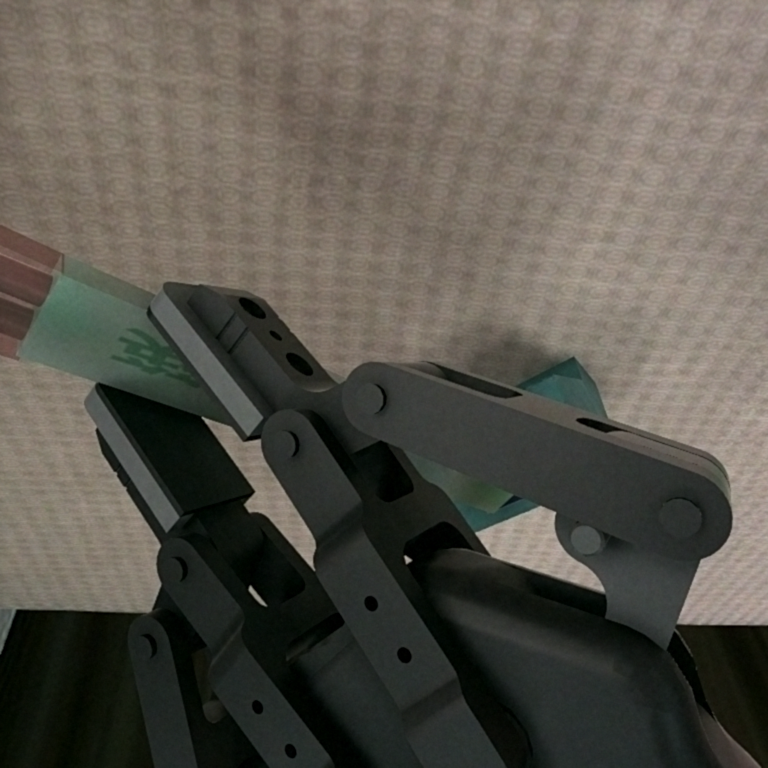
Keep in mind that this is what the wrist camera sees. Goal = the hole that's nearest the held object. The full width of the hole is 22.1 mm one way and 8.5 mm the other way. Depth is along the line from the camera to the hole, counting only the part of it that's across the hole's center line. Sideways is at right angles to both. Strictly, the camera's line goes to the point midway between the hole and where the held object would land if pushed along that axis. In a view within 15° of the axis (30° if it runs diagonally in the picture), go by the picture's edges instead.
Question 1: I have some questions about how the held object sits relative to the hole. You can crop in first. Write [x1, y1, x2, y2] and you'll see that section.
[460, 420, 580, 540]
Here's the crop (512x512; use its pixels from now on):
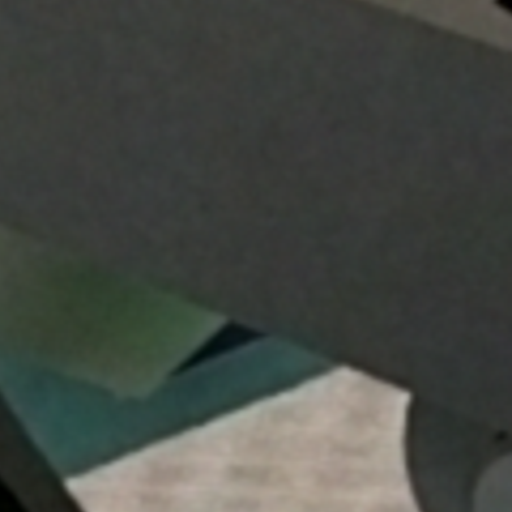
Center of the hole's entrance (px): (220, 298)
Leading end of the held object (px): (212, 279)
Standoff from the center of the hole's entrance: 2.7 mm
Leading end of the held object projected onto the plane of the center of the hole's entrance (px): (222, 276)
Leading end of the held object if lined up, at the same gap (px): (210, 301)
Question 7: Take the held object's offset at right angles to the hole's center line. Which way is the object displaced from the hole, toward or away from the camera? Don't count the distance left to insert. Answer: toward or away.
toward
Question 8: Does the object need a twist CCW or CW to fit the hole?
It needs an 18° twist CW.
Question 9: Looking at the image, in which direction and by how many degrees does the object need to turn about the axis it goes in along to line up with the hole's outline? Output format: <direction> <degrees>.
clockwise 18
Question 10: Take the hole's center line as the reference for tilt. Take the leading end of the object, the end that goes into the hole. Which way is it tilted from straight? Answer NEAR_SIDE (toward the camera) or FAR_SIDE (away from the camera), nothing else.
NEAR_SIDE
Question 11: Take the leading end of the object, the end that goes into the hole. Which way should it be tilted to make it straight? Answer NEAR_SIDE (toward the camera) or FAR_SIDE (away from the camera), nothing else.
FAR_SIDE
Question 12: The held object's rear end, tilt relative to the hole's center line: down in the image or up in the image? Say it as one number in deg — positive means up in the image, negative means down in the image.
22
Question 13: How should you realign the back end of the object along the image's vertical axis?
Tilt it down
